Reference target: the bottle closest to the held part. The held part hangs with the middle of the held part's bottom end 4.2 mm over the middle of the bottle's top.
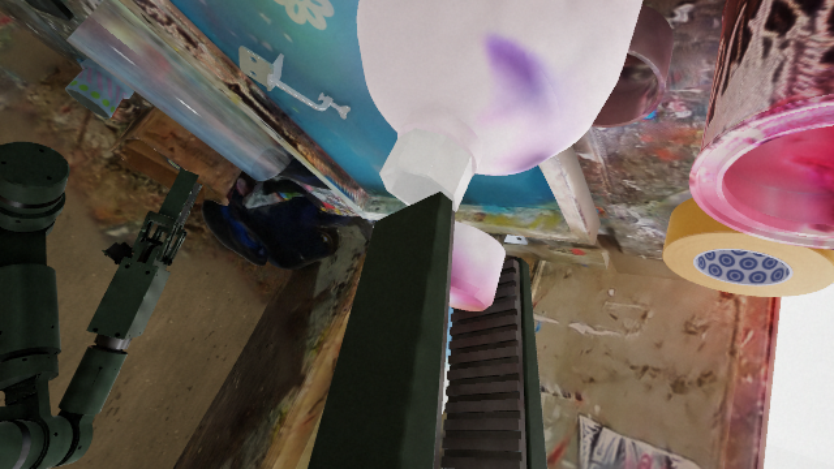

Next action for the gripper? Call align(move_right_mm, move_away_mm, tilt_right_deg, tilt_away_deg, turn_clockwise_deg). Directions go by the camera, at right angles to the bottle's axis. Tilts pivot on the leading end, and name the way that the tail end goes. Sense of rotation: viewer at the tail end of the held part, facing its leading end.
align(-15.8, -10.0, -5, 0, 0)
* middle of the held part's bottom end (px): (459, 242)
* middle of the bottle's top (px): (418, 192)
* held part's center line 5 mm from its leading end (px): (454, 258)
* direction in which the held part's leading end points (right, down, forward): [0.32, -0.88, 0.34]
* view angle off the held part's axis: 69°
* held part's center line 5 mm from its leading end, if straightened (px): (452, 257)
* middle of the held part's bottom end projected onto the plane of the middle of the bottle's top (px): (464, 229)
